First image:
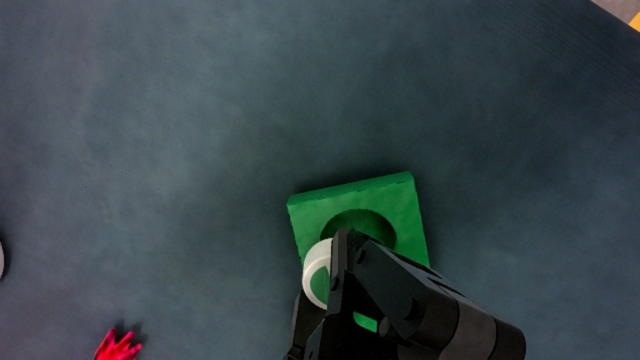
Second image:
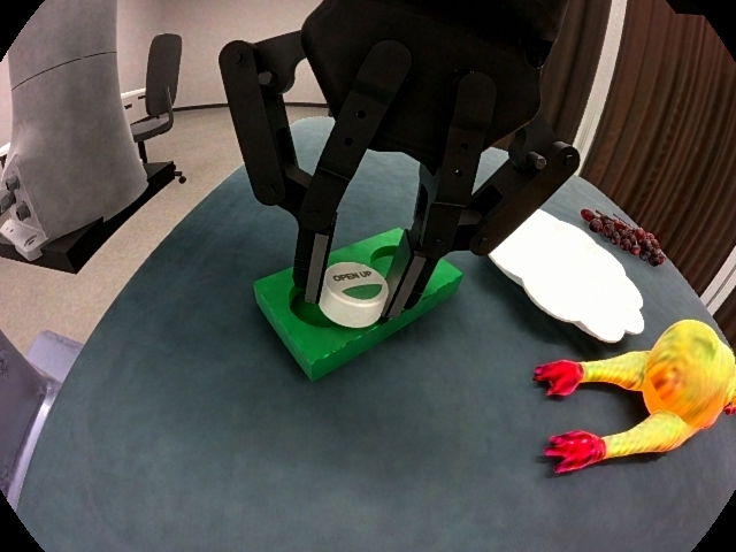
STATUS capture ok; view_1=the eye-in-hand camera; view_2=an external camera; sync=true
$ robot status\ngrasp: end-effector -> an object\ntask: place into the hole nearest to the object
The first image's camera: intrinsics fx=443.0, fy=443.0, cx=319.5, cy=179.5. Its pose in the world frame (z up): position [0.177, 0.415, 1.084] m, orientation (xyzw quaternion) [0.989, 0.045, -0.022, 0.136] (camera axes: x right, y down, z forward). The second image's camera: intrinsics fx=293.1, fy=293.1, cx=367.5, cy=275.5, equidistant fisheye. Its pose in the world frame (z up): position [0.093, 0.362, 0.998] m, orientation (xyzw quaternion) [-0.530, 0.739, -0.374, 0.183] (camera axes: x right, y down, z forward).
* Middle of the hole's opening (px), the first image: (358, 245)
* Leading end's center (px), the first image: (337, 266)
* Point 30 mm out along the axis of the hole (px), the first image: (360, 276)
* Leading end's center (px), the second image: (350, 303)
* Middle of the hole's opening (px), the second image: (324, 298)
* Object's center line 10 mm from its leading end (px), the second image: (354, 287)
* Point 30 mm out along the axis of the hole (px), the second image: (326, 250)
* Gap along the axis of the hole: 2.8 mm
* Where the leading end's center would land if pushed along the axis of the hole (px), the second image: (349, 307)
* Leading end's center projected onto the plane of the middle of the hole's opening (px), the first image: (337, 263)
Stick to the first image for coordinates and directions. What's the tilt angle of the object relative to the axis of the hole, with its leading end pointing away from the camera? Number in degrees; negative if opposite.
-8
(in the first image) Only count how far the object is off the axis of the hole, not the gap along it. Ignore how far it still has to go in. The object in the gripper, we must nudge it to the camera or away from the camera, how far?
To the camera, 9.2 mm.
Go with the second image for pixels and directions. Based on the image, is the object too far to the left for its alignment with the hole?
No
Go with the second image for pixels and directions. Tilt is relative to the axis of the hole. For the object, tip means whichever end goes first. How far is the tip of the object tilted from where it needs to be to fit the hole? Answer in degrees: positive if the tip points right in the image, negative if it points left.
-8°
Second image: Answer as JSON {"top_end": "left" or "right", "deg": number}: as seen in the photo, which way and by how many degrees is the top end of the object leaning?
{"top_end": "right", "deg": 8}
